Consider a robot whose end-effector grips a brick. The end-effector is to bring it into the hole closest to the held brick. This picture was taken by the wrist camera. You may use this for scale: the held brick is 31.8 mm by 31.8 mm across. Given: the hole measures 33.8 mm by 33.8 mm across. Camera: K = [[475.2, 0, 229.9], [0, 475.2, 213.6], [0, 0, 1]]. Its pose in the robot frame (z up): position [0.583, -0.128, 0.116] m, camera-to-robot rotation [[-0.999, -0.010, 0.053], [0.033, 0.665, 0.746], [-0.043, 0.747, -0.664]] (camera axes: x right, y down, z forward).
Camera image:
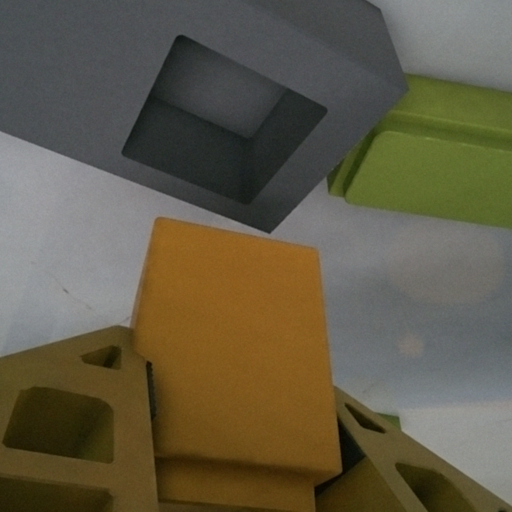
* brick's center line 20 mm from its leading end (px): [213, 370]
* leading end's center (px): [219, 277]

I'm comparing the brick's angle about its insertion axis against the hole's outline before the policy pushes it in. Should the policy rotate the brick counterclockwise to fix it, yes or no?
No.

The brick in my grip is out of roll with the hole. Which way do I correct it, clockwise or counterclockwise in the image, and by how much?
Clockwise, by 12°.

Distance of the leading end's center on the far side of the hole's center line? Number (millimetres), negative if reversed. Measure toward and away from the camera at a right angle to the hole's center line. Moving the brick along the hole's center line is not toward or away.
17.7

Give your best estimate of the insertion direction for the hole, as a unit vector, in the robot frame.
[0.00, 0.00, -1.00]

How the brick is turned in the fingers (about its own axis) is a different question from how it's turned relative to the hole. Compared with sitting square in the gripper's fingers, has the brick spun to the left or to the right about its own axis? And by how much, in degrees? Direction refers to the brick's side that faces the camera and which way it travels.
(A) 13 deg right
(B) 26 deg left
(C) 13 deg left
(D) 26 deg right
C

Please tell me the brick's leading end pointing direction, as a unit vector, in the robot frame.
[0.01, -0.01, -1.00]

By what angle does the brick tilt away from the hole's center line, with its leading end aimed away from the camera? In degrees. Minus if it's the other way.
-1
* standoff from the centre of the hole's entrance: 25.2 mm
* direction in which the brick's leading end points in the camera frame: [0.04, -0.75, 0.66]

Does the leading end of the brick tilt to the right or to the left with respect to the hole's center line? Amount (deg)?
0 deg
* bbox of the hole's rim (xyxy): [119, 32, 330, 206]
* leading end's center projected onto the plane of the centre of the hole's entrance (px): [225, 191]

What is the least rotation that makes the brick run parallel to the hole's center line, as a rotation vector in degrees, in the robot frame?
[1, 0, 0]
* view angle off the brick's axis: 57 deg
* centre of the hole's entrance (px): [219, 133]

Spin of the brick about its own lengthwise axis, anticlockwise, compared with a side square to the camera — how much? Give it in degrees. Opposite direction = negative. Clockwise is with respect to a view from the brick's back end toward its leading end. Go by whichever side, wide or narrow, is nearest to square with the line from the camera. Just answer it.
-13

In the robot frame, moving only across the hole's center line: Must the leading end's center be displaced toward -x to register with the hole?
no
